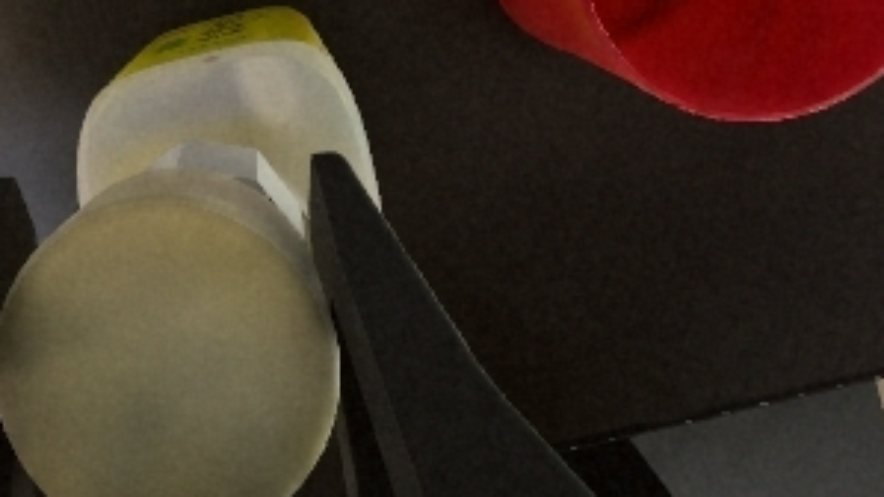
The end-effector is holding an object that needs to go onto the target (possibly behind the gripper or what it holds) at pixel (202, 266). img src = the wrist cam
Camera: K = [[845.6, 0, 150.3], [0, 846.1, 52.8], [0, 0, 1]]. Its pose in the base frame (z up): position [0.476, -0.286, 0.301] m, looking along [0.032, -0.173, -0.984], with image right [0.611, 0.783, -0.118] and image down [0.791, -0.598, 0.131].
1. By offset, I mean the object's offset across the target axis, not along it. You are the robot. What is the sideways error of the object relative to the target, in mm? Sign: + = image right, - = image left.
-1.9 mm

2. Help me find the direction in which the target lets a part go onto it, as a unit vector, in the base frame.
[0.00, 0.00, -1.00]

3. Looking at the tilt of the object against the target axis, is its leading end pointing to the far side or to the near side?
far side

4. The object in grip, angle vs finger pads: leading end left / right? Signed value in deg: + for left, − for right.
-2

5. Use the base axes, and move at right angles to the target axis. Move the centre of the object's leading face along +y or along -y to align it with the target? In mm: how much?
+y, 1.1 mm

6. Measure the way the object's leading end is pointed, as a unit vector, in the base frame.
[0.10, -0.09, -0.99]

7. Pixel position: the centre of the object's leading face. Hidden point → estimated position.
[179, 310]

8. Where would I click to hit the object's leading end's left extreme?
[40, 282]

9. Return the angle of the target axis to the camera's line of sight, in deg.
22 degrees

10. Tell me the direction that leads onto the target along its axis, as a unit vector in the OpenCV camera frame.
[0.12, -0.13, 0.98]

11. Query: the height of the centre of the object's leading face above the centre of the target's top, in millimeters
15.7 mm
